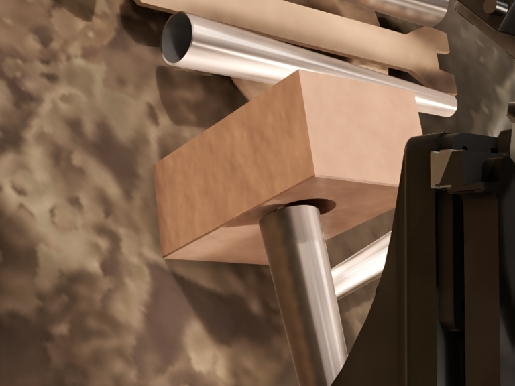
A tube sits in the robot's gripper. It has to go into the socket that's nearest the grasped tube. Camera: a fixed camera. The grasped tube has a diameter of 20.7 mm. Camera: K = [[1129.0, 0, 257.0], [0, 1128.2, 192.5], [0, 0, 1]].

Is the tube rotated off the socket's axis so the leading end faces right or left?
Left
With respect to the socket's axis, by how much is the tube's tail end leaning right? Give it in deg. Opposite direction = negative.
+4
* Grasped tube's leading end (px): (288, 216)
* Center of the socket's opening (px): (304, 209)
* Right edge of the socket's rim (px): (336, 204)
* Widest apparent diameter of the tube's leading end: 62 px
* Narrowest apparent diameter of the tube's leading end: 19 px
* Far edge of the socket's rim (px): (305, 218)
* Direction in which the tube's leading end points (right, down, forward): [-0.20, -0.92, 0.33]
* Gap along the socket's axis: 1.5 mm
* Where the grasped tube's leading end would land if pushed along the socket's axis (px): (287, 212)
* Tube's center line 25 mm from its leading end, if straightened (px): (299, 288)
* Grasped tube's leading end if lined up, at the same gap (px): (305, 213)
